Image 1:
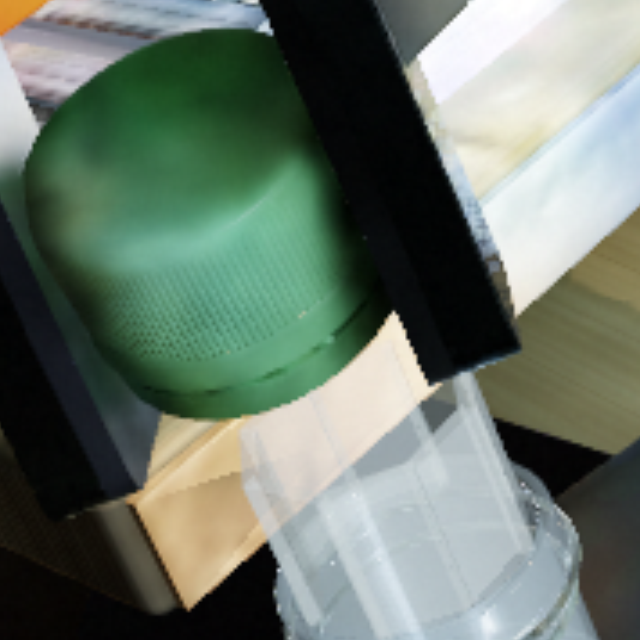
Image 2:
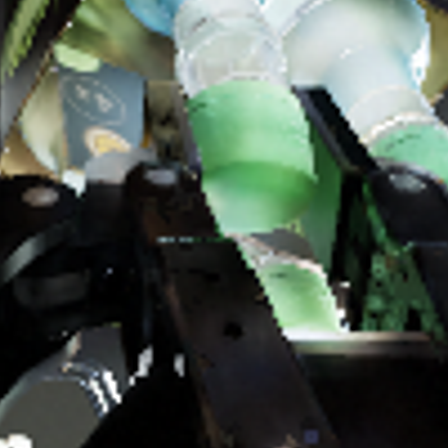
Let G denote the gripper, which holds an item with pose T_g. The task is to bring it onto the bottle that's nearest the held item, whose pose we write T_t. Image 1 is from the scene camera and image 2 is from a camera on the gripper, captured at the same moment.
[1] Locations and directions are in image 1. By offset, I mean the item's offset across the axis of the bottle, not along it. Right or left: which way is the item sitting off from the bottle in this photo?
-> left

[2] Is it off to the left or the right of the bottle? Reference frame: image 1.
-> left

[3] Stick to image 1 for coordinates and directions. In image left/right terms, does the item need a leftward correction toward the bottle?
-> No

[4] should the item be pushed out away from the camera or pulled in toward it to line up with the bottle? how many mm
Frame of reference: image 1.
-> pulled in toward the camera, 5.7 mm

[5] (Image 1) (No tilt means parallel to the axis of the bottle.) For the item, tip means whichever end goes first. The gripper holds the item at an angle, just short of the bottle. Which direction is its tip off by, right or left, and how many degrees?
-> Right, 5 degrees

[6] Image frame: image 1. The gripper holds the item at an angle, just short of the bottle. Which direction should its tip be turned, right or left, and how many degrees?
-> Left, 5 degrees

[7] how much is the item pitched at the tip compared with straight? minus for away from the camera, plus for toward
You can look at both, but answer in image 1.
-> -13°

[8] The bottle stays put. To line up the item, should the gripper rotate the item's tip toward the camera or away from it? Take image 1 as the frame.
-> Rotate the tip 13° toward the camera.

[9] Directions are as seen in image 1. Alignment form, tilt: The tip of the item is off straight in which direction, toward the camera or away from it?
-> The tip is off straight by 13° away from the camera.
